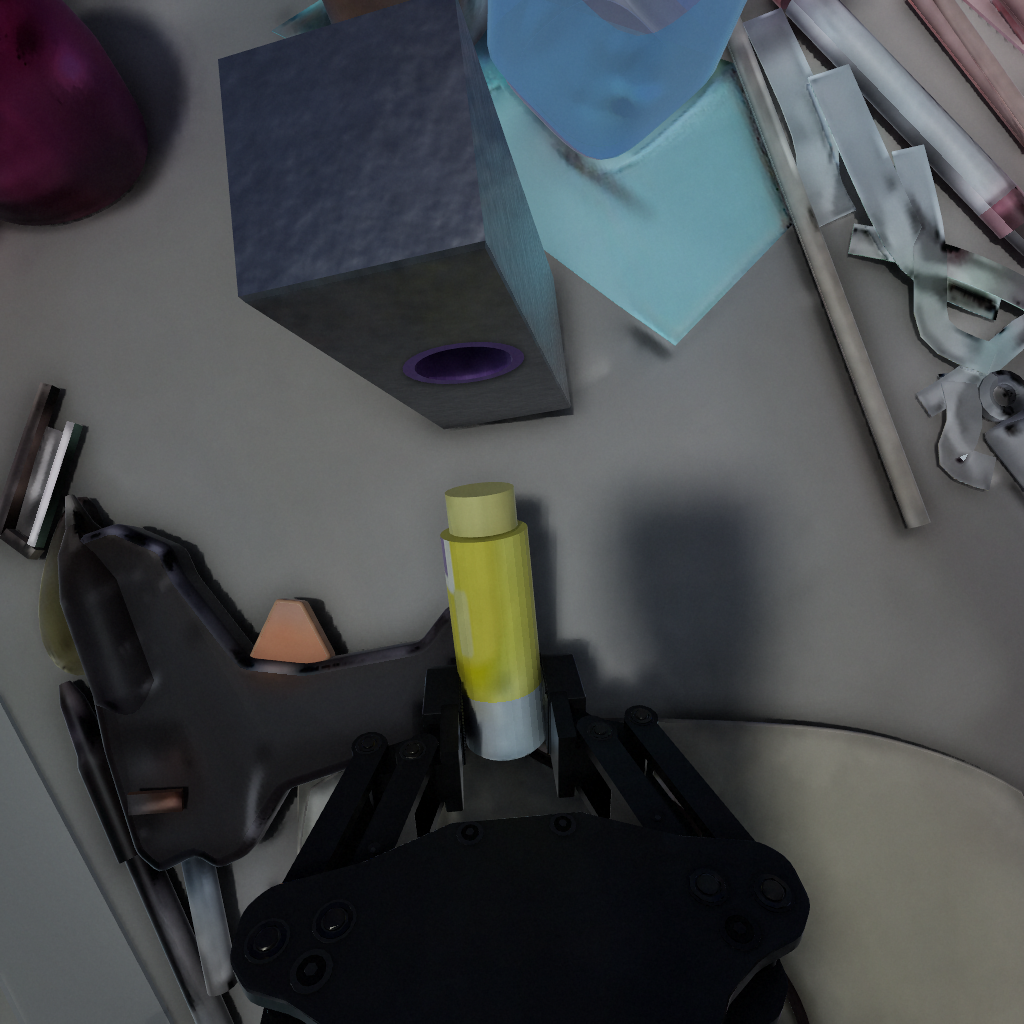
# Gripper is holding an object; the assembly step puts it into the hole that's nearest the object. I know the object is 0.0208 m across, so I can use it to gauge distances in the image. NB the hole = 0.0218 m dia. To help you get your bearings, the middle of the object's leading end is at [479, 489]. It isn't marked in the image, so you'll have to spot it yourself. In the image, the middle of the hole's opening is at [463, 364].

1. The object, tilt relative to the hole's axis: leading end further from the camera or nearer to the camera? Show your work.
If it were straight, the object would be seen about 82° from end-on
It's seen about 101° from end-on
Its back end leans 101 - 82 = 19° further from the camera, so its leading end points nearer to the camera
So: Nearer
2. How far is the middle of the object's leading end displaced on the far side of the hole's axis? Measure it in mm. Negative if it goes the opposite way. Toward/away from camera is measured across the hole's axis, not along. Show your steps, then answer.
Leading end at [479, 489], hole at [463, 364]
Gap along the axis ≈ 26.5 mm
Pushed straight in, it lands at [466, 379]
Its miss has a component of 14.8 px further from the camera
Scale that way ≈ 1.38 px/mm
Offset = 14.8 / 1.38 = 10.7 mm
So: 10.7
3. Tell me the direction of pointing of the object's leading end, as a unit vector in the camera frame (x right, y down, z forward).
[-0.10, -0.97, -0.23]
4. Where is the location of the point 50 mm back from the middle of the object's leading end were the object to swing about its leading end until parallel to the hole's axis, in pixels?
[505, 707]
